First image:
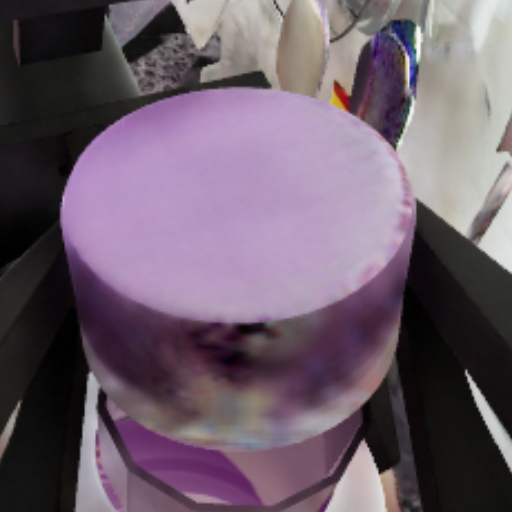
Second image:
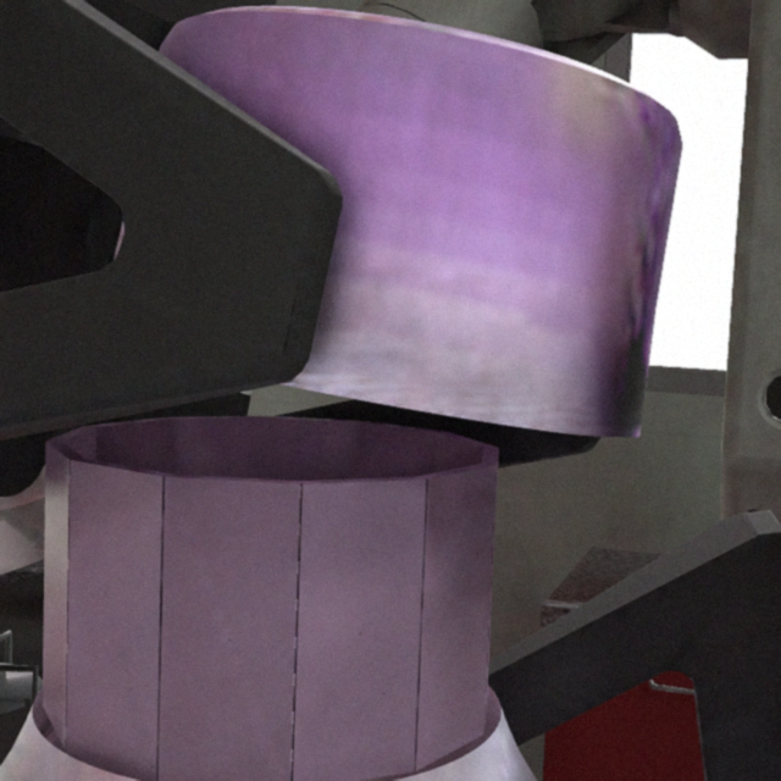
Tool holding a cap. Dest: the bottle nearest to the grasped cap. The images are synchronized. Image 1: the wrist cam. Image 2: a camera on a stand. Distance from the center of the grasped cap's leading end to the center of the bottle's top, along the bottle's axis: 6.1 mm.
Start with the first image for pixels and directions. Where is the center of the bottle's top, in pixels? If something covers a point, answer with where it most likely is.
[237, 388]
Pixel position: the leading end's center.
[240, 314]
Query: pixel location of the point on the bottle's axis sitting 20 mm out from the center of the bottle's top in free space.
[255, 320]
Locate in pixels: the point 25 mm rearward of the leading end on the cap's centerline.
[238, 198]
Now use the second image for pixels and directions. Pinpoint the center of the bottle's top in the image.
[277, 443]
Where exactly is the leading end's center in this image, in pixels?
[367, 388]
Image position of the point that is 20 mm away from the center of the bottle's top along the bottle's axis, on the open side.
[284, 230]
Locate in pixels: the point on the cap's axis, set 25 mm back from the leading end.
[419, 113]
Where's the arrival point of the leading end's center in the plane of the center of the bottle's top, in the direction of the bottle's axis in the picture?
[364, 455]
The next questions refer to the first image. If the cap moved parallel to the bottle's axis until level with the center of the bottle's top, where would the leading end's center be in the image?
[235, 334]
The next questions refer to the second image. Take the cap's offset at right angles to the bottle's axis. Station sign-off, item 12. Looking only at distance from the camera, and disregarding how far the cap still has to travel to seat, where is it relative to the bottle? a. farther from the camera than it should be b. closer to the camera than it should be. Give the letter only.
b
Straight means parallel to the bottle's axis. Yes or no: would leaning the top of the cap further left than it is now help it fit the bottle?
yes
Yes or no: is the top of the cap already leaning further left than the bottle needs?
no
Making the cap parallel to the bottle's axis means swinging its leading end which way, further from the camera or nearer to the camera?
further
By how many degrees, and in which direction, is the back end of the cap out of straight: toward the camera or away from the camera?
3.1°, away from the camera
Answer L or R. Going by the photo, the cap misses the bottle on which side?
R
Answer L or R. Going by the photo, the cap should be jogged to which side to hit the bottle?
L
